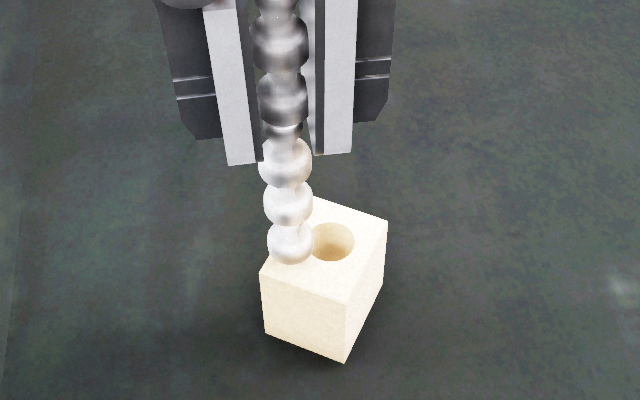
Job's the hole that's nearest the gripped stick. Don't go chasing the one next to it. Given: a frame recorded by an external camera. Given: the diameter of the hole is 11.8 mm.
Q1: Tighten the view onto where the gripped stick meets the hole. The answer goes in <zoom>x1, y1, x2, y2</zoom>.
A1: <zoom>180, 70, 420, 310</zoom>
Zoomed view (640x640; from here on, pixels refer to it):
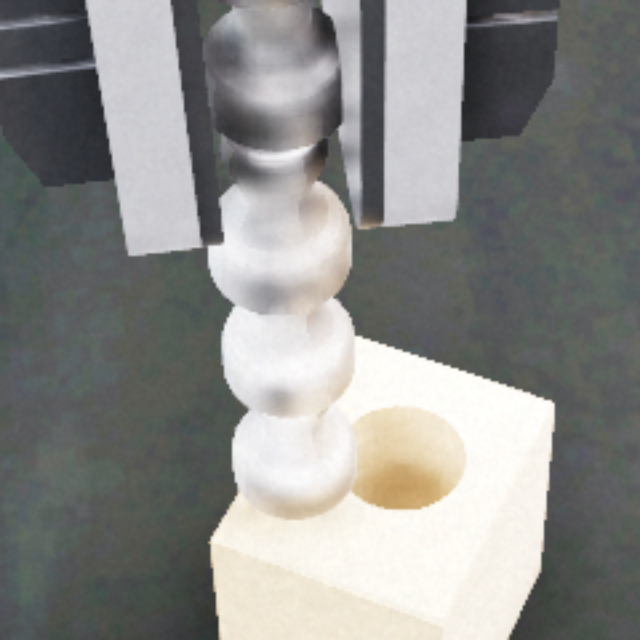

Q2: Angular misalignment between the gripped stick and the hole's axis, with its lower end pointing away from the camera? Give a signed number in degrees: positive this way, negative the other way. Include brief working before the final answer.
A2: Lower end at [295, 470]
50 mm back along its center line: [274, 88]
If it were straight, that would be at [272, 52]
The difference has a component of 35.0 px nearer to the camera
At about 9.64 px/mm, that's 35.0 / 9.64 = 3.6 mm
Its tail end leans asin(3.6 / 50) = 4° that way, so its lower end points further from the camera
Answer: +4

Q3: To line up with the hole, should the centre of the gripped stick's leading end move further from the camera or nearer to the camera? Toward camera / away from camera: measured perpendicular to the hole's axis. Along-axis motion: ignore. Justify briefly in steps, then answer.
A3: Lower end at [295, 470], hole at [401, 457]
Gap along the axis ≈ 0.4 mm
Pushed straight in, it lands at [296, 473]
Its miss has a component of 13.2 px nearer to the camera
Scale that way ≈ 8.96 px/mm
Offset = 13.2 / 8.96 = 1.5 mm
Answer: further

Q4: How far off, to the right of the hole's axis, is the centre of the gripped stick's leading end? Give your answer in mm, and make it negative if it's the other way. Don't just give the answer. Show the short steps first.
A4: Lower end at [295, 470], hole at [401, 457]
Gap along the axis ≈ 0.4 mm
Pushed straight in, it lands at [296, 473]
Its miss has a component of 105.5 px to the left
Scale that way ≈ 11.2 px/mm
Offset = 105.5 / 11.2 = 9.4 mm
Answer: -9.4

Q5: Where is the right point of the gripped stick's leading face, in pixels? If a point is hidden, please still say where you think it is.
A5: [357, 468]

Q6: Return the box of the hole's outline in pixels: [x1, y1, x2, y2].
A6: [335, 405, 466, 510]

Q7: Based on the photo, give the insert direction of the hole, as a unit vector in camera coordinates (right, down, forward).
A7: [0.01, 0.64, 0.77]

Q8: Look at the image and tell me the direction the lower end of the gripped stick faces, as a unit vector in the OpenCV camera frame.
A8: [0.00, 0.58, 0.81]
